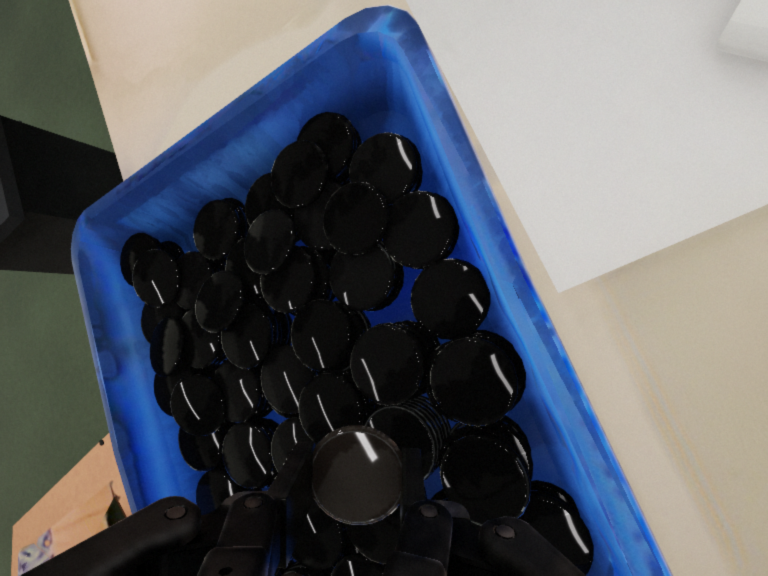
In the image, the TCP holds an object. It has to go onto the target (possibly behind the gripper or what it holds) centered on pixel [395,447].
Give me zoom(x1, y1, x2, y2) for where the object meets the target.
zoom(280, 350, 500, 570)
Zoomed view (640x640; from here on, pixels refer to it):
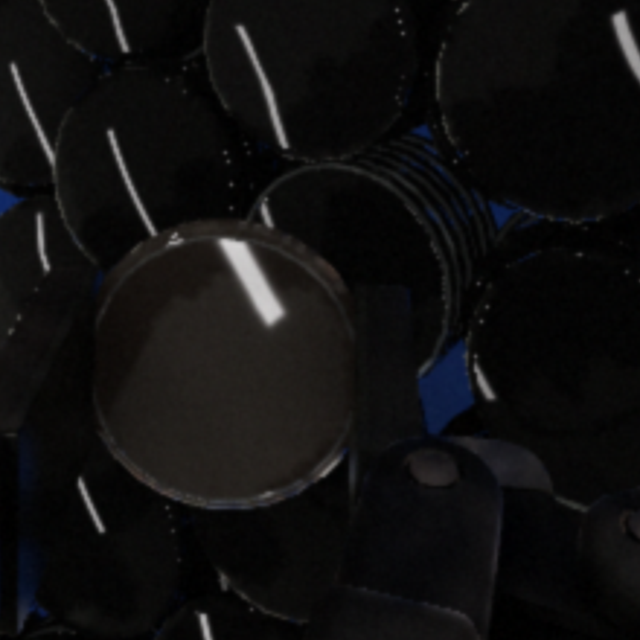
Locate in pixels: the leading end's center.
(226, 357)
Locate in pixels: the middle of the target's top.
(336, 284)
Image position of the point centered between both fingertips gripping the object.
(226, 348)
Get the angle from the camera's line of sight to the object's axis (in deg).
28
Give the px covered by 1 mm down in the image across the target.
6.6
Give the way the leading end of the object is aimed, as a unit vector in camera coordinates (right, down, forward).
[0.06, -0.05, 1.00]
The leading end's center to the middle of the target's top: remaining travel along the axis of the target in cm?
3.5 cm
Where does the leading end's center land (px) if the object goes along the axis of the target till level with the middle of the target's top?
(336, 273)
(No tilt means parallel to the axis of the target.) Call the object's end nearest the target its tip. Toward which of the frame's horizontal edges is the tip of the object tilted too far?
Toward the top edge
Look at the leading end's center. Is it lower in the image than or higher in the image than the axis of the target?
higher
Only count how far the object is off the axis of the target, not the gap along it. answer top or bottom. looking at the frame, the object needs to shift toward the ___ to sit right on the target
bottom
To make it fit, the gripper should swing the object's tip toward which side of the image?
Right
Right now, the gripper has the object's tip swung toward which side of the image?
Left
